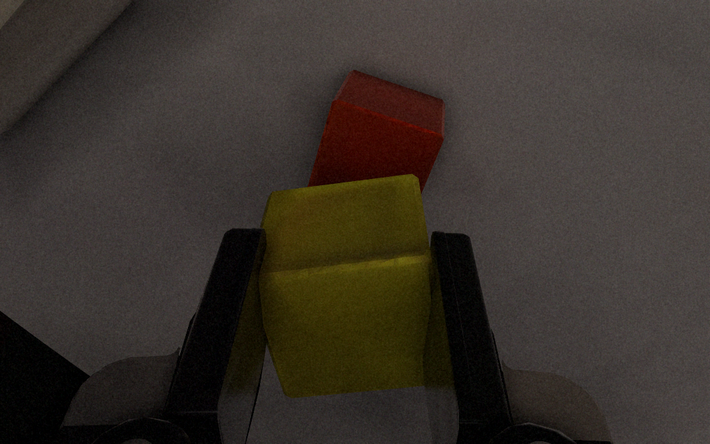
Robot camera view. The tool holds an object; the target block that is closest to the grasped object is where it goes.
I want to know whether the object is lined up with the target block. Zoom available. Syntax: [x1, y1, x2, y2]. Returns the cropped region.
[100, 0, 530, 430]
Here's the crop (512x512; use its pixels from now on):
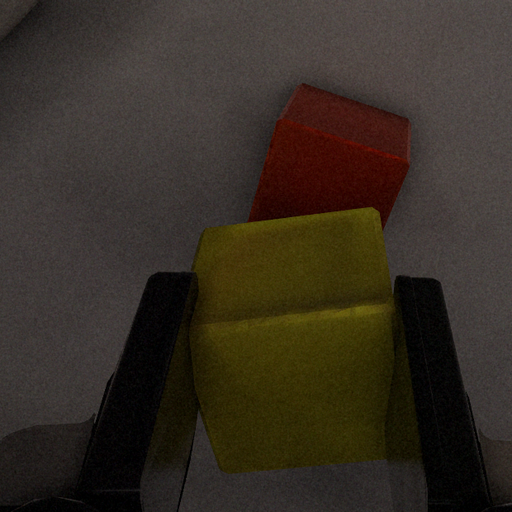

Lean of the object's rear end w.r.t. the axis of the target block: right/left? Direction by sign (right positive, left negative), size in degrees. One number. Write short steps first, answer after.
Leading end at (302, 287)
20 mm back along its center line: (300, 363)
If it were straight, that would be at (282, 357)
The difference has a component of 19.0 px right
At about 6.52 px/mm, that's 19.0 / 6.52 = 2.9 mm
Its rear end leans asin(2.9 / 20) = 8° that way, so its leading end points left
Final answer: 8

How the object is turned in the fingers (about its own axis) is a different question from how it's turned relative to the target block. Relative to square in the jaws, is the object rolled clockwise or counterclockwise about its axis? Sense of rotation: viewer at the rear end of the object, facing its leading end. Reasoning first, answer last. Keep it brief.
Across its leading end, its midline runs from (219, 297) to (387, 277)
Square in the fingers, that would run from (217, 285) to (387, 290)
So it's rolled about 11° counterclockwise
Final answer: counterclockwise

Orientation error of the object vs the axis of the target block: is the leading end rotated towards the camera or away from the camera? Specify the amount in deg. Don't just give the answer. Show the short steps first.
Leading end at (302, 287)
20 mm back along its center line: (300, 363)
If it were straight, that would be at (282, 357)
The difference has a component of 2.1 px away from the camera
At about 5.08 px/mm, that's 2.1 / 5.08 = 0.4 mm
Its rear end leans asin(0.4 / 20) = 1° that way, so its leading end points towards the camera
Final answer: towards, 1°

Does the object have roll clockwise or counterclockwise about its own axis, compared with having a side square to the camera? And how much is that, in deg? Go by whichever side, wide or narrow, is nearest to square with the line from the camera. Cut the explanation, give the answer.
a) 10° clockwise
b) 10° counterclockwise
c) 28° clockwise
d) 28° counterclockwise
b

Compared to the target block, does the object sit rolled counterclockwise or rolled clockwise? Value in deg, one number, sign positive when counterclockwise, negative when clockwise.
25

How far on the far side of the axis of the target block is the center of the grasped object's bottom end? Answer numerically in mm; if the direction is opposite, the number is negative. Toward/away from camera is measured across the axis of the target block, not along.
2.1

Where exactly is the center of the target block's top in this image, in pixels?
(323, 200)

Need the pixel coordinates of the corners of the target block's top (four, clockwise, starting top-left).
(276, 116), (412, 162), (365, 276), (242, 235)

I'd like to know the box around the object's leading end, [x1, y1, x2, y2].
[199, 203, 393, 359]

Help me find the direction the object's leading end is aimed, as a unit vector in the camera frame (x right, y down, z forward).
[0.01, -0.55, 0.83]

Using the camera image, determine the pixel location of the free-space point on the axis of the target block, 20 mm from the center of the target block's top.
(310, 244)

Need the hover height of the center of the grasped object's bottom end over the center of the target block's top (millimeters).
32.1 mm

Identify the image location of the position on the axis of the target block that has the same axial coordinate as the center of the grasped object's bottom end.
(301, 277)

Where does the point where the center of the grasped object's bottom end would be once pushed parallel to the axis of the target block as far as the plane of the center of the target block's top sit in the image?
(324, 209)

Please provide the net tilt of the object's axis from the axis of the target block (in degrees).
8°
